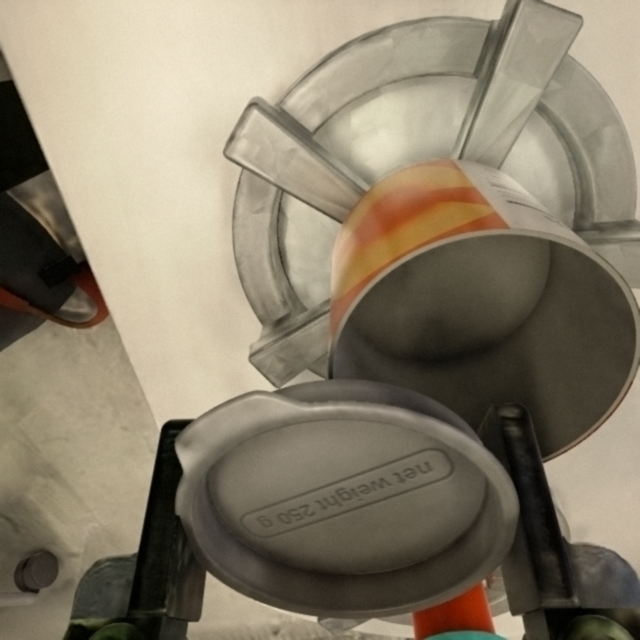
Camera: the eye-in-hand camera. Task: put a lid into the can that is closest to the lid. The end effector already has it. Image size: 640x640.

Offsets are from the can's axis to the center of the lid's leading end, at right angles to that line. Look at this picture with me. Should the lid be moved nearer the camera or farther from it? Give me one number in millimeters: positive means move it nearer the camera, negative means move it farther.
+14.1 mm

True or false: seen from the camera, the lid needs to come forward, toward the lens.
True

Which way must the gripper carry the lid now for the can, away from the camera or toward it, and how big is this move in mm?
Toward the camera, 14.1 mm.

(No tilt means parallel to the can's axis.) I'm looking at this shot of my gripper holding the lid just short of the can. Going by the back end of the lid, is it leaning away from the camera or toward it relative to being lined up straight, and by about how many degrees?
Away from the camera, 2°

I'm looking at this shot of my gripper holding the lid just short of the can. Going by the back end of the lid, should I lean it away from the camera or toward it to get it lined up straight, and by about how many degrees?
Toward the camera, 2°

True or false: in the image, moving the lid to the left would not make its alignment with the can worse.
False

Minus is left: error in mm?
-32.0 mm

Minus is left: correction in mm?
32.0 mm
